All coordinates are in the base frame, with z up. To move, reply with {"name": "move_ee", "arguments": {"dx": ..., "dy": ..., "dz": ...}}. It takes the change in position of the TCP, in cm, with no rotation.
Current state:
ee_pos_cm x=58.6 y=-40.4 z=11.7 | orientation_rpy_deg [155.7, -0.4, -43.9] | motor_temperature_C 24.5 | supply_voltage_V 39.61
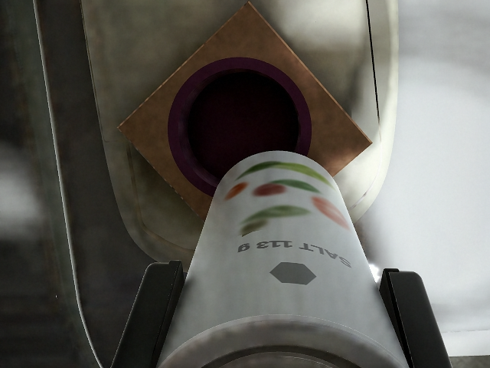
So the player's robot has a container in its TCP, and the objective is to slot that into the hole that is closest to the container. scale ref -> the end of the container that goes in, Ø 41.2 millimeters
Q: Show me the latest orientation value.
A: [155.7, -0.4, -43.9]
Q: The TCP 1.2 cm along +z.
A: {"name": "move_ee", "arguments": {"dx": 0.0, "dy": 0.0, "dz": 1.2}}
